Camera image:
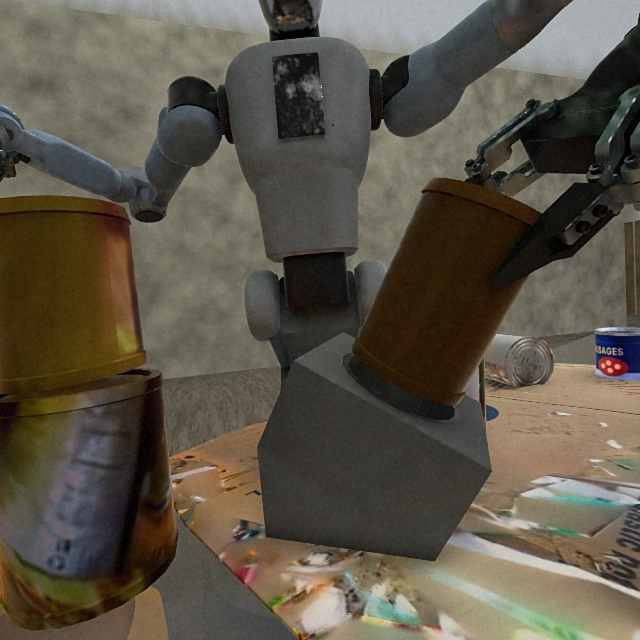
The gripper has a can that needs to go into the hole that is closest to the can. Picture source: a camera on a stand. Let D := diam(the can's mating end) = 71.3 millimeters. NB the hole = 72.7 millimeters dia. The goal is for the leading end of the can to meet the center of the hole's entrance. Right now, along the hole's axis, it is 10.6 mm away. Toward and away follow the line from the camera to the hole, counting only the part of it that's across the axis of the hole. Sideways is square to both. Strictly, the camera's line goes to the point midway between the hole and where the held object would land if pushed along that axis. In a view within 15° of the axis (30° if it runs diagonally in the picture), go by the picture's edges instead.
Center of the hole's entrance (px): (400, 384)
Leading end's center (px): (403, 372)
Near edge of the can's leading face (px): (395, 389)
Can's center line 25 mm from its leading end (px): (422, 336)
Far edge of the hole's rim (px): (408, 369)
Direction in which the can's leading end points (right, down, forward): [-0.38, 0.89, 0.24]
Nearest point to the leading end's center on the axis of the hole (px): (408, 370)
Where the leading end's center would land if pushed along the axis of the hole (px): (396, 387)
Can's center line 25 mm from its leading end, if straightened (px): (422, 336)
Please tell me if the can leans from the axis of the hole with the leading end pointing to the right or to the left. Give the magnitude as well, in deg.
0°
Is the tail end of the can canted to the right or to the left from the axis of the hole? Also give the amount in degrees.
0°
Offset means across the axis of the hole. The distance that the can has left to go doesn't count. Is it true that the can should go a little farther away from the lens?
Yes
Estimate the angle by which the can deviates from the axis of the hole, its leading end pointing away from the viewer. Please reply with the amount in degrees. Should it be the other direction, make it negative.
-1
